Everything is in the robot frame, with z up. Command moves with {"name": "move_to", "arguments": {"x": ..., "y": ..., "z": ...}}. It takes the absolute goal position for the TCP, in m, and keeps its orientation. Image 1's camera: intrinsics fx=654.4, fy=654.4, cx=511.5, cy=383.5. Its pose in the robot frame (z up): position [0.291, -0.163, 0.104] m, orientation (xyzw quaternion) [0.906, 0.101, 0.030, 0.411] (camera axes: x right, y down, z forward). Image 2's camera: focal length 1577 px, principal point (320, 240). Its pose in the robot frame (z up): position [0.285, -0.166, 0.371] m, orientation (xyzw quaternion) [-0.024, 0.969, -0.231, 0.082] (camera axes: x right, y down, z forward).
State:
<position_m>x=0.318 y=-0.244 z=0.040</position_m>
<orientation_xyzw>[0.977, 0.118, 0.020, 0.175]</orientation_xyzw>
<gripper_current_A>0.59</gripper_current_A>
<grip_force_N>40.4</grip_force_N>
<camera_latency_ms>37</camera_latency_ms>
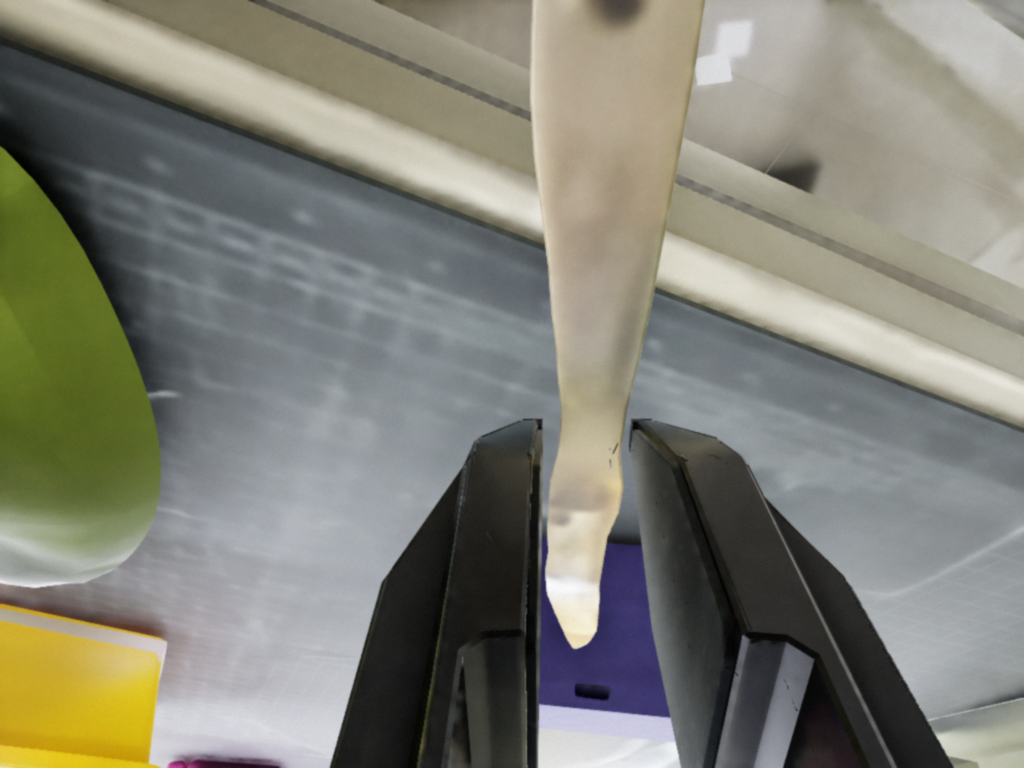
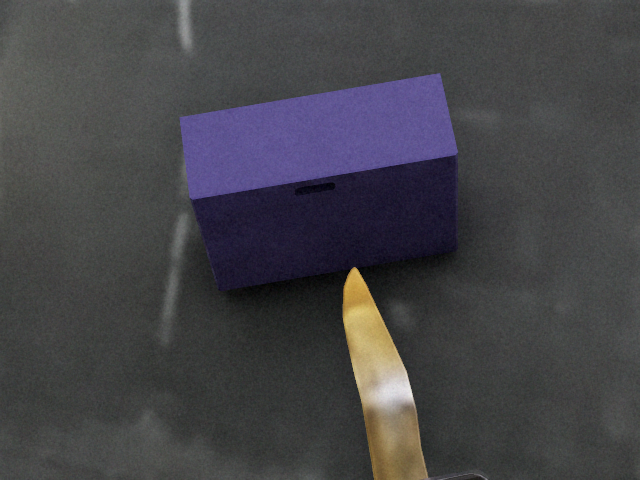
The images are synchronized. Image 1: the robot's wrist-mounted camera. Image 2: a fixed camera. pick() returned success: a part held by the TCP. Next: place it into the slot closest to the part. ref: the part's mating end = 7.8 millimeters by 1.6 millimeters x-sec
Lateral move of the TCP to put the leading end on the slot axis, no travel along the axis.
{"name": "move_to", "arguments": {"x": 0.323, "y": -0.243, "z": 0.044}}
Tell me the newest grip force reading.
40.4 N
